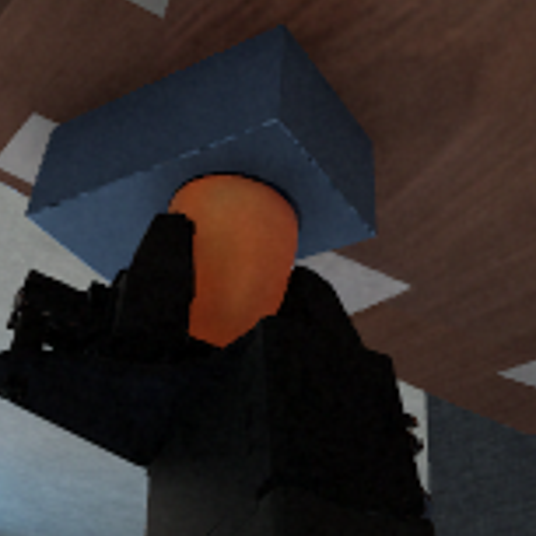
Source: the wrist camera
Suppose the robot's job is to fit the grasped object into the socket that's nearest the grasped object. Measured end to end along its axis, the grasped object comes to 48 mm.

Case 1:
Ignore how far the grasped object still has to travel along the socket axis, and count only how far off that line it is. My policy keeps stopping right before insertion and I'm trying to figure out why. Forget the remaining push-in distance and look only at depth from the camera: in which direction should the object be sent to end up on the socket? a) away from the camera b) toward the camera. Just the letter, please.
a
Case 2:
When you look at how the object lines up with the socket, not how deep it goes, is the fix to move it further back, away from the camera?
Yes
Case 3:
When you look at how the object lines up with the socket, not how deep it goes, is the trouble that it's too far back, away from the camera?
No
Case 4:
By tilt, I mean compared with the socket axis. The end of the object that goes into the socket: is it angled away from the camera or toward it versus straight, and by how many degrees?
Away from the camera, 5°
